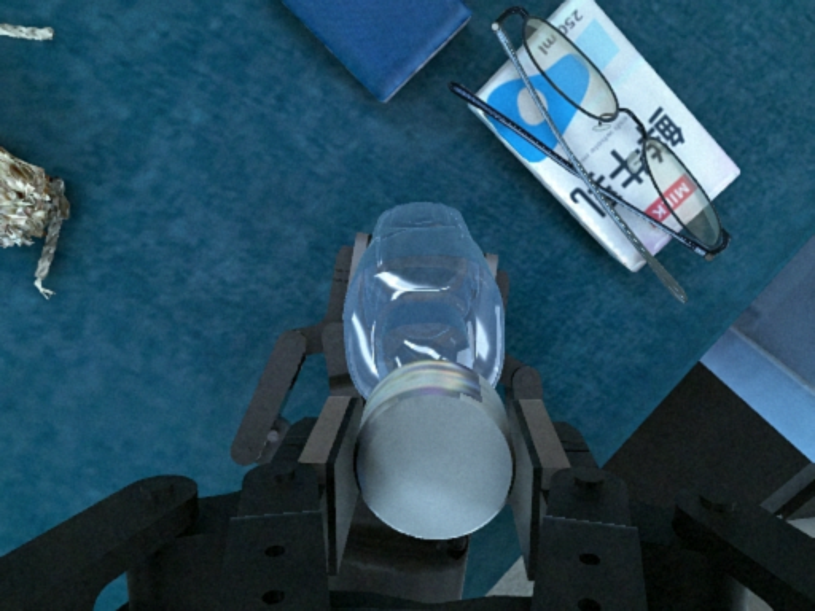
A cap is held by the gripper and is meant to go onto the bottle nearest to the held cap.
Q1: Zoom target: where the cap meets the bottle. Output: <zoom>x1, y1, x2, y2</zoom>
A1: <zoom>310, 300, 560, 550</zoom>
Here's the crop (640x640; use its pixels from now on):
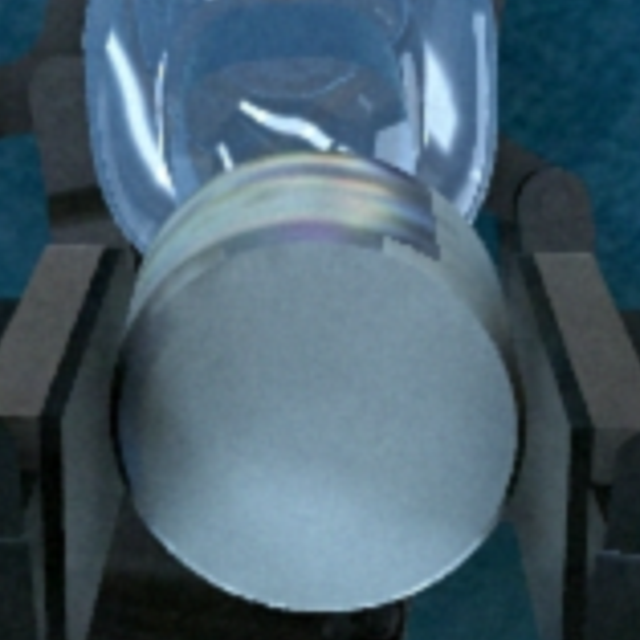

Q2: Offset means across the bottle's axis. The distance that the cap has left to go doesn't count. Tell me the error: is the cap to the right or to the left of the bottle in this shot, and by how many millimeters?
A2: To the right, 1.8 millimeters

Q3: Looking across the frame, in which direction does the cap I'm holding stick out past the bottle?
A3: To the right.

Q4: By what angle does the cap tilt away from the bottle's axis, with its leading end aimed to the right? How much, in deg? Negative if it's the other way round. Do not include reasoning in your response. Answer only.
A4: 1

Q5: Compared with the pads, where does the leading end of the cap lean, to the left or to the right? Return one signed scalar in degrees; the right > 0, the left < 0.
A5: -1

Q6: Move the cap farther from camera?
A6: No

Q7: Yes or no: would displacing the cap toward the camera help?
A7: Yes
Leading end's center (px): (318, 330)
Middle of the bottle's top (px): (293, 177)
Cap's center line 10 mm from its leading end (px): (318, 383)
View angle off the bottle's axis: 21°
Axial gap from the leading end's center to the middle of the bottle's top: 28.4 mm
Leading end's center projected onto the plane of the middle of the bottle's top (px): (312, 210)
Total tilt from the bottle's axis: 1°
